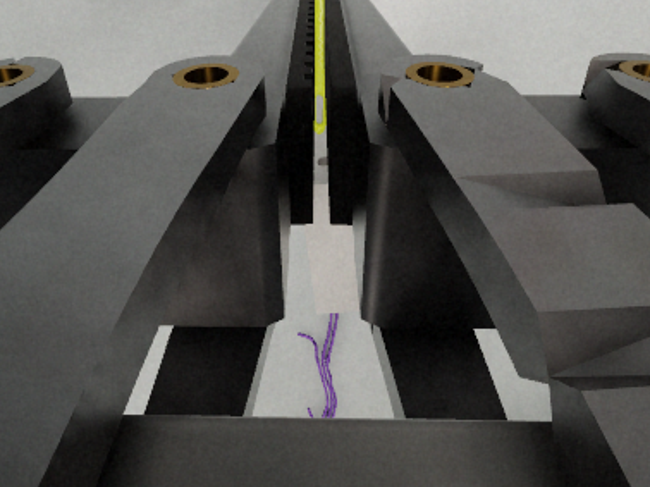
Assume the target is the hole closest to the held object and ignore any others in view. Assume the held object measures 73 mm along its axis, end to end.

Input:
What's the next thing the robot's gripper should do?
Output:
Swing the held object's tail end 5.9 degrees left, pivoting on its leading end. Move the held object 2 mm right and 4 mm toward the camera. Then push it straight in.
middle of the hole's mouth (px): (328, 161)
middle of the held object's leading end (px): (319, 133)
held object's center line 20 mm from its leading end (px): (319, 66)
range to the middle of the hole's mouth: 12.5 cm
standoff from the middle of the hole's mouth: 7 mm
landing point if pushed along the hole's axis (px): (321, 154)
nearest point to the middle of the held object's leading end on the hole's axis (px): (325, 140)
